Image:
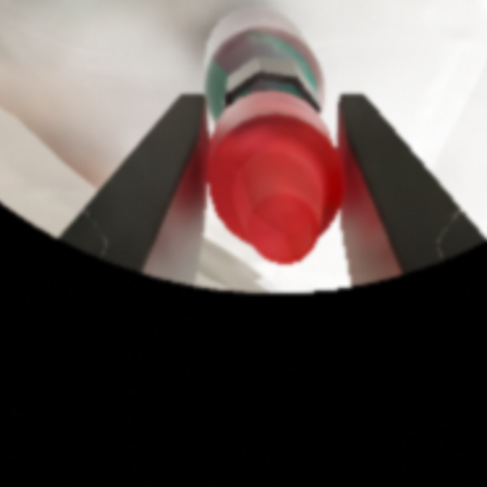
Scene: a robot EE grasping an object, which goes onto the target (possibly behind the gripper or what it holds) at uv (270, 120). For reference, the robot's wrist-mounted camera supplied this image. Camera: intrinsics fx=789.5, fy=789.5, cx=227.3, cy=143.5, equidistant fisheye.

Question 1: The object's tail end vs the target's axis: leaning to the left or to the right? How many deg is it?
left, 1°
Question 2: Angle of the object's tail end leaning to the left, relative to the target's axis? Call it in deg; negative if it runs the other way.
1
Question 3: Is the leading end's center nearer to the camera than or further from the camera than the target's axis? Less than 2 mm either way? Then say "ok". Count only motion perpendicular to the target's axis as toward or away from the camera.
further
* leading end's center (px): (271, 154)
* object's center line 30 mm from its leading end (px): (274, 222)
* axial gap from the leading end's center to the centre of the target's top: 2.2 mm
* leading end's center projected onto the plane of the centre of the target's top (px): (271, 150)
